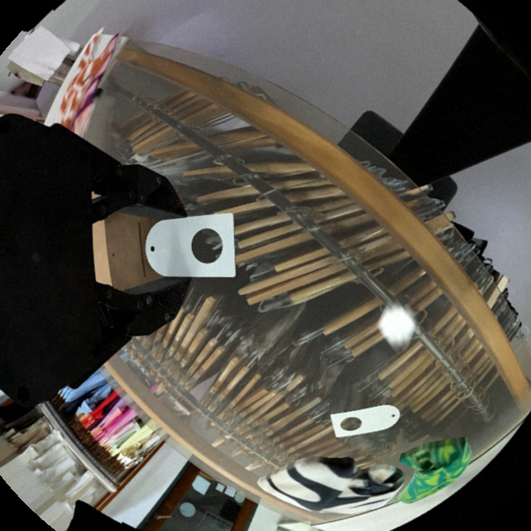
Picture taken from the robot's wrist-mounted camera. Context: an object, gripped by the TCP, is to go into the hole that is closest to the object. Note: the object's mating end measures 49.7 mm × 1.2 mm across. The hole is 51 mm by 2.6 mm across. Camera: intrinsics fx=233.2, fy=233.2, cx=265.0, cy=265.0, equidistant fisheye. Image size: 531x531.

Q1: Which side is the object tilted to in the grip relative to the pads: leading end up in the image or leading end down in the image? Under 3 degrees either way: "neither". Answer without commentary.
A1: neither
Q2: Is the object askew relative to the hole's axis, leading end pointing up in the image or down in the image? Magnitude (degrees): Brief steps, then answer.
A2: Leading end at x=146, y=249
50 mm back along its center line: x=191, y=246
If it were straight, that would be at x=188, y=246
The difference has a component of 0.8 px down in the image
At about 1.22 px/mm, that's 0.8 / 1.22 = 0.7 mm
Its back end leans asin(0.7 / 50) = 1° that way, so its leading end points up in the image
Answer: up, 1 degree
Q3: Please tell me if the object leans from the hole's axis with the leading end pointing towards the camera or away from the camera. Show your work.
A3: If it were straight, the object would be seen about 44° from end-on
It's seen about 49° from end-on
Its back end leans 49 - 44 = 5° away from the camera, so its leading end points towards the camera
Answer: towards
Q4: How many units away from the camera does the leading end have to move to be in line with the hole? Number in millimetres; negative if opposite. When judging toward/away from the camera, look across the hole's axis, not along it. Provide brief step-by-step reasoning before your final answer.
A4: Leading end at x=146, y=249, hole at x=141, y=249
Gap along the axis ≈ 1.5 mm
Pushed straight in, it lands at x=144, y=249
Its miss has a component of 3.4 px away from the camera
Scale that way ≈ 0.75 px/mm
Offset = 3.4 / 0.75 = 4.5 mm
Answer: -4.5
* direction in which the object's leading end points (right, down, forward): [-0.98, 0.01, 0.20]
